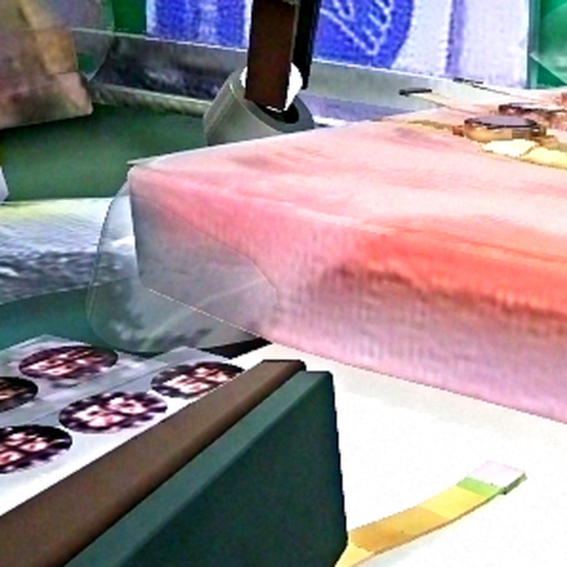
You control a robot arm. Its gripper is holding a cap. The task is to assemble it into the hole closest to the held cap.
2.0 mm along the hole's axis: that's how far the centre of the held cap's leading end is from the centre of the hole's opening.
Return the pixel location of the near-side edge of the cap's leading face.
(257, 101)
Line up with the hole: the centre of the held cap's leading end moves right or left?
Right
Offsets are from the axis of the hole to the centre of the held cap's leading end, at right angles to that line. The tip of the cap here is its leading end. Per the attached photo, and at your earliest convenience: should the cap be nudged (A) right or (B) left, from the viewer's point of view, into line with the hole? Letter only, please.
A
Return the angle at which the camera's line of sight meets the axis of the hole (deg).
61
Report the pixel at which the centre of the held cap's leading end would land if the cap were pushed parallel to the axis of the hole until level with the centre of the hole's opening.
(262, 94)
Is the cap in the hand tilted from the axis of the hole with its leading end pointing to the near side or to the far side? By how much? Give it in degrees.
1 degree to the near side
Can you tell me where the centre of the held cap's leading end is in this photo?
(264, 91)
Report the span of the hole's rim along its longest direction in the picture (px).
62
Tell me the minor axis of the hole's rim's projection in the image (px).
26
